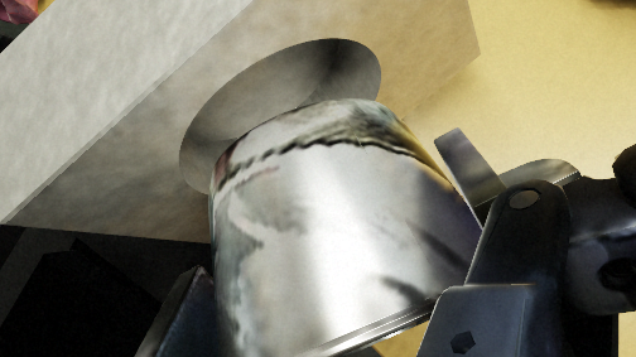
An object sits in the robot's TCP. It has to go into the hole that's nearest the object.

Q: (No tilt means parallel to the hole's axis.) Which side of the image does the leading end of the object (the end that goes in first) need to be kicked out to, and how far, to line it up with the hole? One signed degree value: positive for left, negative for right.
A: 11°
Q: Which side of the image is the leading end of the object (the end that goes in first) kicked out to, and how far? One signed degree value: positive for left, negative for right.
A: -11°
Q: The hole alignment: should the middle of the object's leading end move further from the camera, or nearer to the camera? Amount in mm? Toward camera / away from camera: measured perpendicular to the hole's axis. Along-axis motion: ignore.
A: 0 mm
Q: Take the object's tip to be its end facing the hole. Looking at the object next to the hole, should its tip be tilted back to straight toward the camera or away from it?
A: Its tip should be tilted back away from the camera.
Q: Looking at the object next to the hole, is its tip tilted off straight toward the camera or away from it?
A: Its tip is tilted off toward the camera.
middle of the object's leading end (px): (305, 151)
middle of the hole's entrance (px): (289, 126)
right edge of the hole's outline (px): (380, 67)
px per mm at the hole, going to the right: 3.2
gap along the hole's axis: 10 mm
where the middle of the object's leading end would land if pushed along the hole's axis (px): (289, 126)
